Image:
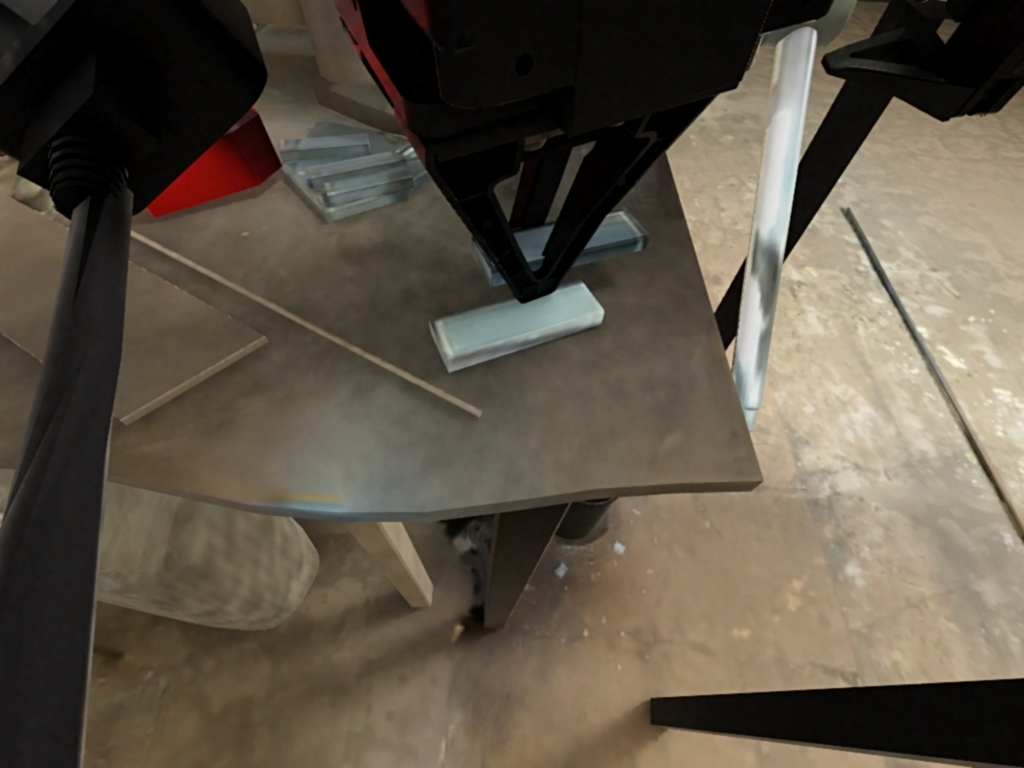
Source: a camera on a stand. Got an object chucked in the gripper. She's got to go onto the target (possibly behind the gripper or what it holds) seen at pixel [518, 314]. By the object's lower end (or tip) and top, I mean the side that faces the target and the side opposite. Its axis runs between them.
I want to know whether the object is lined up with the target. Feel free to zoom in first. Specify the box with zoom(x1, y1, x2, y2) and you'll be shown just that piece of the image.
zoom(300, 80, 690, 470)
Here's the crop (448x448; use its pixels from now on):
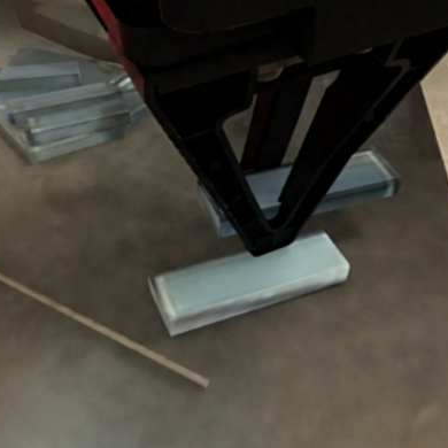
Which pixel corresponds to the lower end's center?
(298, 196)
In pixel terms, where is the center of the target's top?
(250, 269)
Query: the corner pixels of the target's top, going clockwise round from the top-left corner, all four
(146, 273), (319, 225), (350, 265), (168, 322)
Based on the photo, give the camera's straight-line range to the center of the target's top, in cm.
15.7 cm
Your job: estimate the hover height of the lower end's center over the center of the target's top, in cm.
1.0 cm
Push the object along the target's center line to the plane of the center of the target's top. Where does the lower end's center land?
(295, 220)
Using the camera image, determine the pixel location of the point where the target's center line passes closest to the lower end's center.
(252, 245)
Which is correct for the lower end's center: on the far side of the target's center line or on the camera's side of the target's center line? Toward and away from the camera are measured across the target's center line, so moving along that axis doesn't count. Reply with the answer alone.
far side
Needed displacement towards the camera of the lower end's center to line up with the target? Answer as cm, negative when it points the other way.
2.4
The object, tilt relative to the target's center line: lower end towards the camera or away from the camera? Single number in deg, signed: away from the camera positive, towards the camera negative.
1
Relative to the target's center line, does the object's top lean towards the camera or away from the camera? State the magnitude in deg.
towards, 1°
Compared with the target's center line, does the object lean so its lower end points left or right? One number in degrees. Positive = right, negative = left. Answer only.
-4
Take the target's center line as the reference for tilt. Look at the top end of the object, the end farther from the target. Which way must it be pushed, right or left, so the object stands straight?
Left
